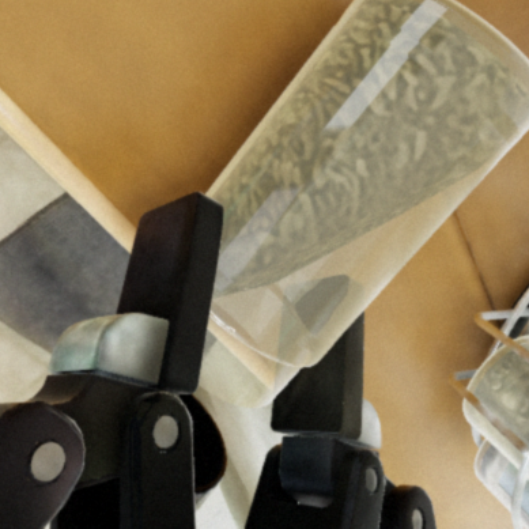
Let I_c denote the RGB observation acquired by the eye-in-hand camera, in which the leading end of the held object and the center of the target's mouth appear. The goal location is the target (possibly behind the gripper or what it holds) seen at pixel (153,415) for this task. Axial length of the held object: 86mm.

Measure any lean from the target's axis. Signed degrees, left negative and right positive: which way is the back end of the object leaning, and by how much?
+4°
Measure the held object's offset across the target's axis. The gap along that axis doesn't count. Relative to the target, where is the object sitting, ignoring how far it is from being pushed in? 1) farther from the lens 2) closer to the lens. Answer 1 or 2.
2
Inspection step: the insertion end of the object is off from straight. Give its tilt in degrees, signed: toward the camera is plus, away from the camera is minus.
-3°
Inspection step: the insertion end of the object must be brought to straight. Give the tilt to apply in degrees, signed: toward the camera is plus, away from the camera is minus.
3°
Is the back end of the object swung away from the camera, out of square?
No
